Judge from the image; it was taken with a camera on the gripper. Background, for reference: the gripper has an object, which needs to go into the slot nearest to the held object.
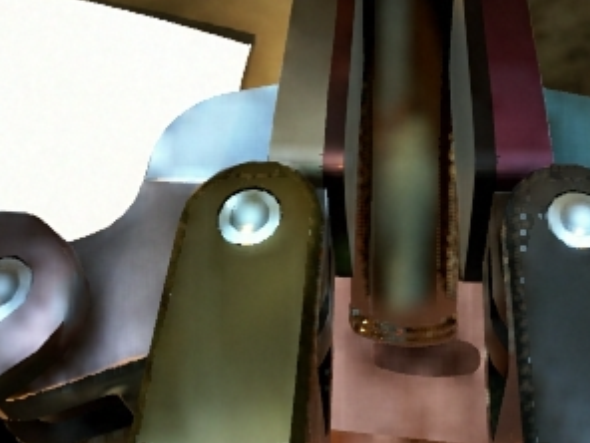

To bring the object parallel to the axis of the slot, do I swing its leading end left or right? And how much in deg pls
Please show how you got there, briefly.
Leading end at [403, 328]
50 mm back along its center line: [405, 164]
If it were straight, that would be at [400, 124]
The difference has a component of 5.7 px right
At about 6.11 px/mm, that's 5.7 / 6.11 = 0.9 mm
Its rear end leans asin(0.9 / 50) = 1° that way, so its leading end points left
Answer: Right, 1°
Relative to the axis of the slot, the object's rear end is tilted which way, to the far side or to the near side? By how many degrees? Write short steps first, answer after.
If it were straight, the object would be seen about 39° from end-on
It's seen about 28° from end-on
Its rear end leans 39 - 28 = 11° to the near side, so its leading end points to the far side
Answer: Near side, 11°
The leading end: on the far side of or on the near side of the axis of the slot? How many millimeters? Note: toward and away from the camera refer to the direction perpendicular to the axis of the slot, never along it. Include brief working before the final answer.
Leading end at [403, 328], slot at [425, 355]
Gap along the axis ≈ 10.7 mm
Pushed straight in, it lands at [403, 364]
Its miss has a component of 10.1 px to the near side
Scale that way ≈ 4.32 px/mm
Offset = 10.1 / 4.32 = 2.3 mm
Answer: Near side, 2.3 mm
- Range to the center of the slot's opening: 18.1 cm
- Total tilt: 11°
